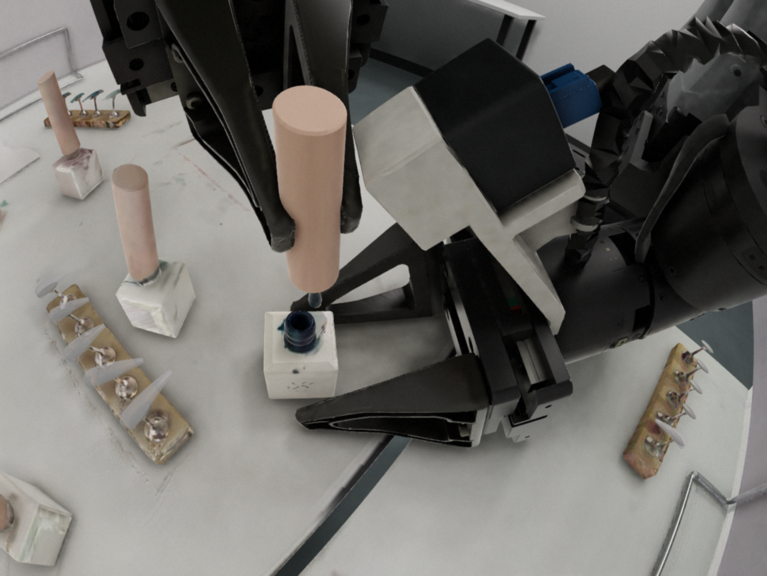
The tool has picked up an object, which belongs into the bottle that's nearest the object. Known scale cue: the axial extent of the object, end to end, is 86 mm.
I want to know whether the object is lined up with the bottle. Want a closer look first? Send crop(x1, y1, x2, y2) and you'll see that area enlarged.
crop(260, 220, 380, 340)
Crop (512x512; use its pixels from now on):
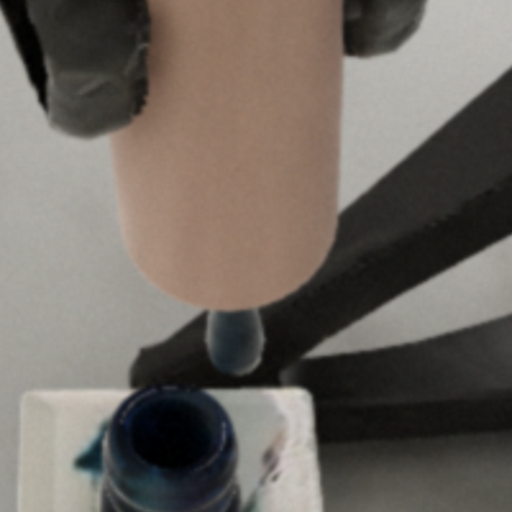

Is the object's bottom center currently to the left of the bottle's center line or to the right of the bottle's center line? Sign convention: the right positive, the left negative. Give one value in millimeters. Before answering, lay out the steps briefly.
Bottom at (236, 356), bottle at (170, 429)
Gap along the axis ≈ 10.3 mm
Pushed straight in, it lands at (232, 425)
Its miss has a component of 61.0 px to the right
Scale that way ≈ 11.17 px/mm
Offset = 61.0 / 11.17 = 5.5 mm
Answer: +5.5

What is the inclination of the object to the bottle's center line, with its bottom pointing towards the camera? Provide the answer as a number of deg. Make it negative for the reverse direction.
-13

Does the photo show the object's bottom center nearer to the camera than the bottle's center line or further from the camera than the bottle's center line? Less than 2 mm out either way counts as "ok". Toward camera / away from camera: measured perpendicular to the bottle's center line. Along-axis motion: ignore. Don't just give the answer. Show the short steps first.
Bottom at (236, 356), bottle at (170, 429)
Gap along the axis ≈ 10.3 mm
Pushed straight in, it lands at (232, 425)
Its miss has a component of 6.8 px further from the camera
Scale that way ≈ 9.31 px/mm
Offset = 6.8 / 9.31 = 0.7 mm
Answer: ok

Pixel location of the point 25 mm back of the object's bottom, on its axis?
(228, 213)

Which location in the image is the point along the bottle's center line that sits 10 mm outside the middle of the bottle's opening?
(171, 363)

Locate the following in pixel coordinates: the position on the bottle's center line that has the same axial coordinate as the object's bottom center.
(171, 361)

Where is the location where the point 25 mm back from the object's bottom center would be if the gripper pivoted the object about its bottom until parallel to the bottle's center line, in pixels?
(251, 152)
